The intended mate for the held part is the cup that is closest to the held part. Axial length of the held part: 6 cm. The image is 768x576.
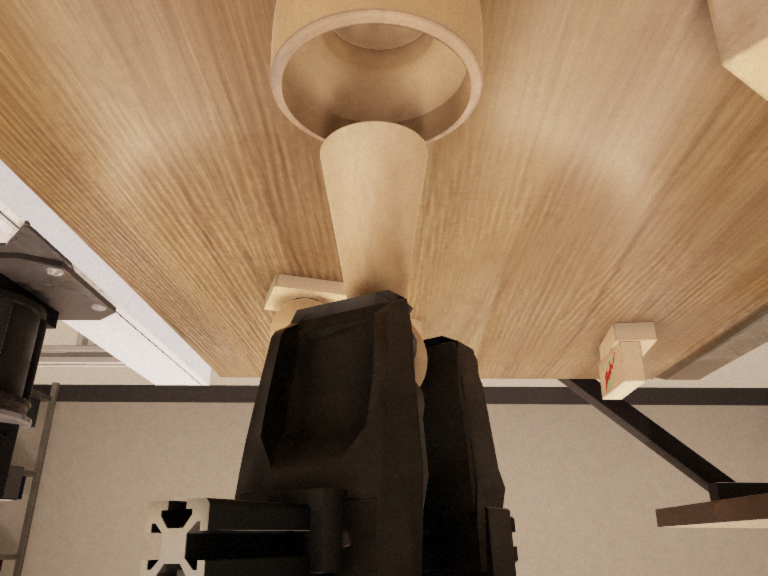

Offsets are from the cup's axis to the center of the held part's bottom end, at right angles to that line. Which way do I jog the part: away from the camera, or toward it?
toward
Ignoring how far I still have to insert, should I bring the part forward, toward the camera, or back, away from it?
I should bring it forward.
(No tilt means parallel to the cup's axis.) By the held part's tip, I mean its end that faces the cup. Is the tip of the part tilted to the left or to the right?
The tip is tilted to the left.
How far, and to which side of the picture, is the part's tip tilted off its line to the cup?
1.5° to the left
